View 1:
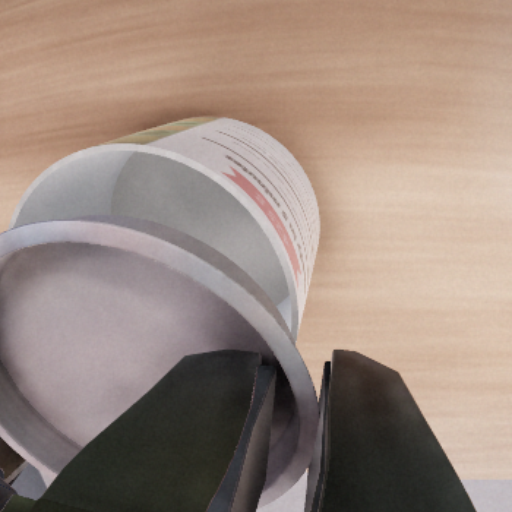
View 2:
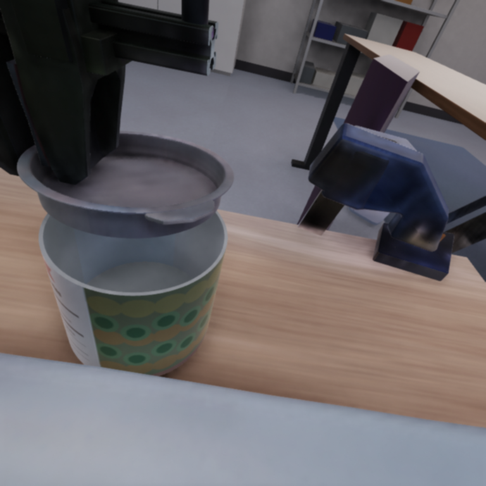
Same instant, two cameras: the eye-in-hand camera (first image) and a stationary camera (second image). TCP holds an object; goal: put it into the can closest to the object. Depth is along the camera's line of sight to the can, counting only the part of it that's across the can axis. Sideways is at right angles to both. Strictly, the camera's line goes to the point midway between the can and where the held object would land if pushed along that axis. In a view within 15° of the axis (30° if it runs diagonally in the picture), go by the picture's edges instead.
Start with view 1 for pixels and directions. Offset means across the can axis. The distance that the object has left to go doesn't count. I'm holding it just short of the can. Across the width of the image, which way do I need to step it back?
To the left.
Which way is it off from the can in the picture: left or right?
Right
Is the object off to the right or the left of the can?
It's off to the right.
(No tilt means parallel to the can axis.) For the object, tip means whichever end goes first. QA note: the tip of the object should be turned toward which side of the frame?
Right
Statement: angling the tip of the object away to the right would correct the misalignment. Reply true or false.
true
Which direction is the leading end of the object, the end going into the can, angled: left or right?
left
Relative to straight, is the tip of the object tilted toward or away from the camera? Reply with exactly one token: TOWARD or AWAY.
TOWARD
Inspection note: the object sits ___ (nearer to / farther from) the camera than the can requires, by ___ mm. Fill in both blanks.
Farther from, 2.6 mm
